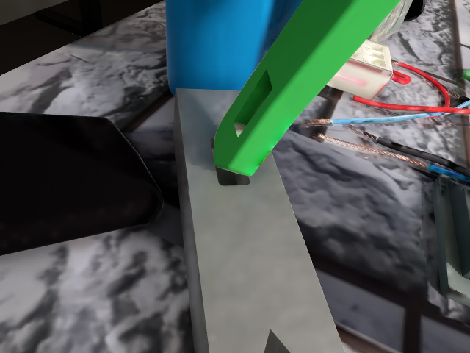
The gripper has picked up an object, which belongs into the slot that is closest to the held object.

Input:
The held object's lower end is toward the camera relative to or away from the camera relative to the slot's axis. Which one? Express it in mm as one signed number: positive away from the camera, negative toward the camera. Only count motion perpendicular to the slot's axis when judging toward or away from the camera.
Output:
-4.0
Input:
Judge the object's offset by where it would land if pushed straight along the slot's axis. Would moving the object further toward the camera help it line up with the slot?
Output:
No
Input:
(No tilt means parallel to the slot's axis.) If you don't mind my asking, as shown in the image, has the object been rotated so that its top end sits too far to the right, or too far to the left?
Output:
Its top end sits 20° too far to the right.
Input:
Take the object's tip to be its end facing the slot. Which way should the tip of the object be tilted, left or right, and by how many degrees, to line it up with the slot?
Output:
Right, 20 degrees
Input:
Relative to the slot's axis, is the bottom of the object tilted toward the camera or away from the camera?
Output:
toward
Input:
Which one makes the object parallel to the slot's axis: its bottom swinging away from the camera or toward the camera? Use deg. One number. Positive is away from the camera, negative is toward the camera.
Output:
+5
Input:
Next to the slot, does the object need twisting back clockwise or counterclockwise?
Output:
counterclockwise
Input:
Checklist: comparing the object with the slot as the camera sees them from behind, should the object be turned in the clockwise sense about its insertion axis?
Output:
No
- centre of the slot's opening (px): (229, 159)
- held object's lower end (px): (224, 161)
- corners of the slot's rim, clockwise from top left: (209, 137), (237, 137), (250, 184), (219, 185)
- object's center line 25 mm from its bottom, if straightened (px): (235, 106)
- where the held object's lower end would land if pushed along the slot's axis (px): (223, 166)
